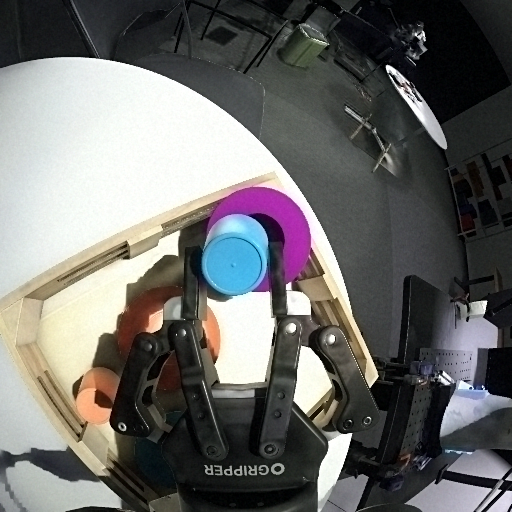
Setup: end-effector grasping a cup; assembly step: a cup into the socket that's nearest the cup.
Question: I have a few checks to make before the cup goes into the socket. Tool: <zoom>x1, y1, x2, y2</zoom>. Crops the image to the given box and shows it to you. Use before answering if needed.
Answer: <zoom>160, 190, 300, 330</zoom>
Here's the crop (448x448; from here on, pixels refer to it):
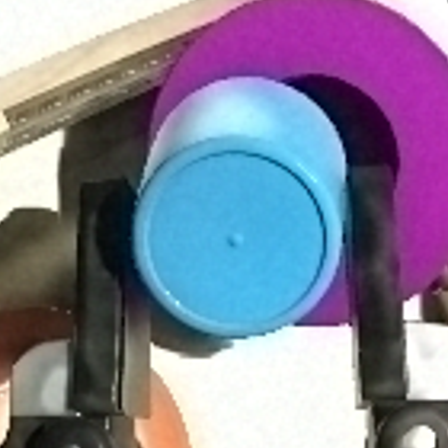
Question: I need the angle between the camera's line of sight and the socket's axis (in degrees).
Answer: 9.0
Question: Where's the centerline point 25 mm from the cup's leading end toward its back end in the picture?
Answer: [242, 200]
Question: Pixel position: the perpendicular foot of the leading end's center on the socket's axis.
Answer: [291, 179]
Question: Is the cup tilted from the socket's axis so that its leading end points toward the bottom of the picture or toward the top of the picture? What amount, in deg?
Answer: 3.0° up
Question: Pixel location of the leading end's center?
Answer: [247, 176]
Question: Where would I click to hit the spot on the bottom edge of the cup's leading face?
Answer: [248, 271]
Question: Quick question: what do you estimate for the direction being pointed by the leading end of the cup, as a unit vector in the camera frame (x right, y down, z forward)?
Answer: [-0.04, -0.22, 0.98]
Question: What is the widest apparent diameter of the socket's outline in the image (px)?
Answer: 176
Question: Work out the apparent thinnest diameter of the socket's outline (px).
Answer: 172
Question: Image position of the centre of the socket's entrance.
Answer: [310, 162]
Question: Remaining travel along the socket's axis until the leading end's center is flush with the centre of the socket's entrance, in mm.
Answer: Unclear from nearly end-on: about 29 to 50 mm. A look from the side would settle it.
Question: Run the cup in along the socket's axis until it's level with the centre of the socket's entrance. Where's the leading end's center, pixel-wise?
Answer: [273, 159]
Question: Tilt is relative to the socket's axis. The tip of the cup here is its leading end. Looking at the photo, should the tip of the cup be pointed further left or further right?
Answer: It should be pointed further right.
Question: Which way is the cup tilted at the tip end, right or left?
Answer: Left
